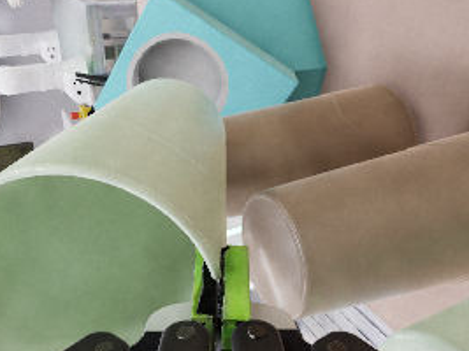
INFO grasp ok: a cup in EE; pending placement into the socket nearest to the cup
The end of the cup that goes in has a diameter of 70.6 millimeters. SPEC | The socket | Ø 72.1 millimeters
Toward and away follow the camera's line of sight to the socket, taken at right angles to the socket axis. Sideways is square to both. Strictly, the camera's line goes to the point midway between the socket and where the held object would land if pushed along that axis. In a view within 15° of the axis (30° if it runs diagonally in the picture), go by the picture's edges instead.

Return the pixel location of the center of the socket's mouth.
[177, 85]
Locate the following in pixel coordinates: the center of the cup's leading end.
[169, 134]
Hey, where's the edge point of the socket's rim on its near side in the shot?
[192, 41]
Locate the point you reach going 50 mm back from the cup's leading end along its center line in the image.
[152, 167]
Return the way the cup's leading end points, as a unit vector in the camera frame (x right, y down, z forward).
[0.08, -0.46, 0.88]
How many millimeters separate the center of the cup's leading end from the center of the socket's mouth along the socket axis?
Hard to tell at this size: about 96 to 138 mm. A closer look would settle it.
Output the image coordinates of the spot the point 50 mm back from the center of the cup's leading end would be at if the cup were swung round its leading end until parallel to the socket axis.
[157, 169]
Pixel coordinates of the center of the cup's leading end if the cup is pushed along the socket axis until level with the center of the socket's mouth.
[185, 83]
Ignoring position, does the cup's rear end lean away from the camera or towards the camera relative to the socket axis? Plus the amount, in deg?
0 deg
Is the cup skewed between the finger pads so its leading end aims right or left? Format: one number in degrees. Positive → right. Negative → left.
4
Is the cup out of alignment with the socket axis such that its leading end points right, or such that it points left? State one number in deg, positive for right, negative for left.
4
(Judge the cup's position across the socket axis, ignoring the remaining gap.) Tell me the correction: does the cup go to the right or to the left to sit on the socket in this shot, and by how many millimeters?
To the left, 5.2 millimeters
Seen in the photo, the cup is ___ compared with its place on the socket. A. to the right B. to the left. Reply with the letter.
A
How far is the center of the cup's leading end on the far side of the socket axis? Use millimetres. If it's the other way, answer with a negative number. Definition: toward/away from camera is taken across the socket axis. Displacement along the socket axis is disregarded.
-4.0
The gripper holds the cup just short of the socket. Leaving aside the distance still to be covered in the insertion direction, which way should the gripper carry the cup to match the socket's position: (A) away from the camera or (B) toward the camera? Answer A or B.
A
